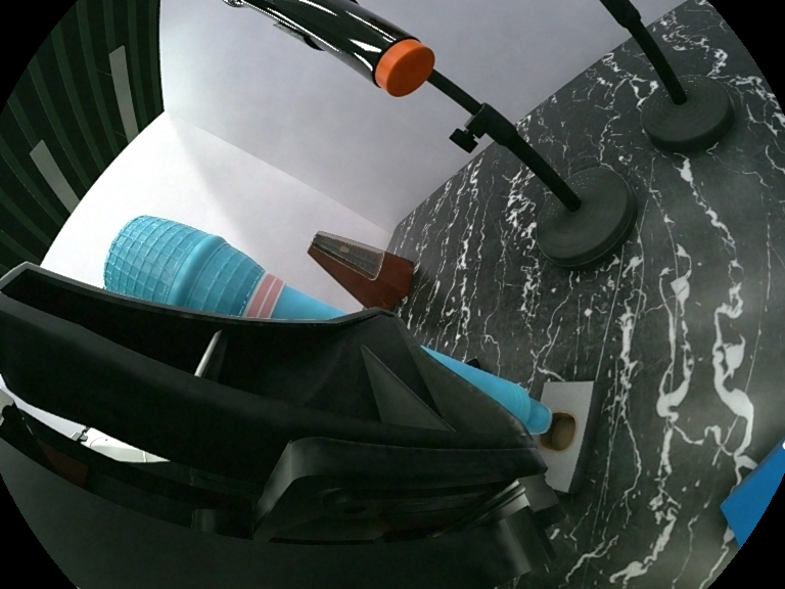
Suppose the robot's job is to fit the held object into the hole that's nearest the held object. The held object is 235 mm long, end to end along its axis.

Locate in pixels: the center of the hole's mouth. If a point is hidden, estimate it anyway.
[557, 431]
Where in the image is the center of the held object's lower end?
[543, 420]
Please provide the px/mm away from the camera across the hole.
1.2
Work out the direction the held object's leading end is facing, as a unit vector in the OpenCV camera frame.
[0.85, 0.41, 0.32]
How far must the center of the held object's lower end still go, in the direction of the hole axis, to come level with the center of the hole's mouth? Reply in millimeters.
11.7 mm
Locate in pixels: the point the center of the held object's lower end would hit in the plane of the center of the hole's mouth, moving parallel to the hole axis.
[552, 424]
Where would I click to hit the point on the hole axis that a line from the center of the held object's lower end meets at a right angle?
[548, 428]
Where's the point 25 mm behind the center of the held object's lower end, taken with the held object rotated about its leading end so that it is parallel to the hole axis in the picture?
[521, 412]
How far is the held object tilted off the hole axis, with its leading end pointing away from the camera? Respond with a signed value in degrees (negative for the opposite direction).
-0.5
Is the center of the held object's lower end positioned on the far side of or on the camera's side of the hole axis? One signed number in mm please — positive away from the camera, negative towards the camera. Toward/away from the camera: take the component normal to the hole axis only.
6.5
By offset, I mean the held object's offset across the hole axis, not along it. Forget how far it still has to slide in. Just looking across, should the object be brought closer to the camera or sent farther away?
closer
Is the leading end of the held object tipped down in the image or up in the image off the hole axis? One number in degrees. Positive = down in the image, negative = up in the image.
-3.4
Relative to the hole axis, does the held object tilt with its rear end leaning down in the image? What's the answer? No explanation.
Yes
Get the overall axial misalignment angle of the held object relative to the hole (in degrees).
3.4
